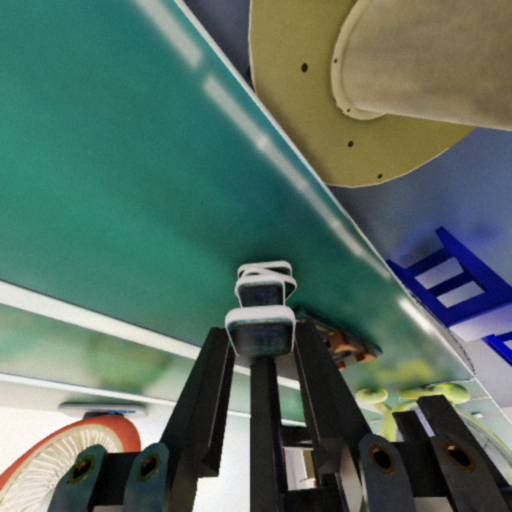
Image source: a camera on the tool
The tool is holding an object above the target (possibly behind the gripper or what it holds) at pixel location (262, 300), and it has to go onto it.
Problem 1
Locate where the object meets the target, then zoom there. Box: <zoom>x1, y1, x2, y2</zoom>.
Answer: <zoom>160, 190, 350, 380</zoom>
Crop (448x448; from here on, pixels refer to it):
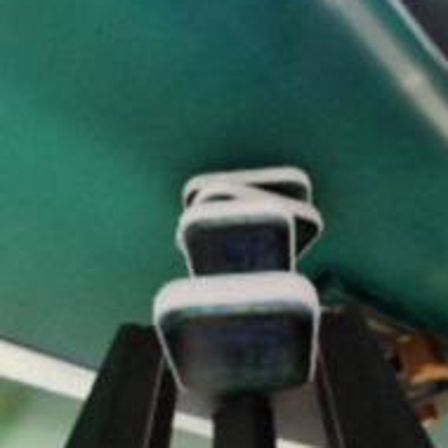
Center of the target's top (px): x=240, y=261
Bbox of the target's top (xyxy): [180, 213, 295, 300]
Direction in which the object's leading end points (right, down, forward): [-0.02, -0.65, 0.76]
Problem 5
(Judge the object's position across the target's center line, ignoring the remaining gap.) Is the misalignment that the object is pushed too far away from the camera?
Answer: No
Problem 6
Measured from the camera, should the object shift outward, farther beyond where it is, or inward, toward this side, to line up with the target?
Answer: Outward
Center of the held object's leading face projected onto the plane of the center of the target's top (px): x=234, y=224
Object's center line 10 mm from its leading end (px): x=241, y=352
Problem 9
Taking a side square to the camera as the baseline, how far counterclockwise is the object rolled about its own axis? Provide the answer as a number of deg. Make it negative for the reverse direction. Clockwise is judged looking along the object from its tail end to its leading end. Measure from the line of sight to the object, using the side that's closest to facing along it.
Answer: 3
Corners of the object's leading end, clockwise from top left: x=167, y=273, x=299, y=264, x=297, y=348, x=192, y=355
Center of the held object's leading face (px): x=239, y=315
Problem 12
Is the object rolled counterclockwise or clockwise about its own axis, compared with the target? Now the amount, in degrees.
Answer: Clockwise, 1 degree
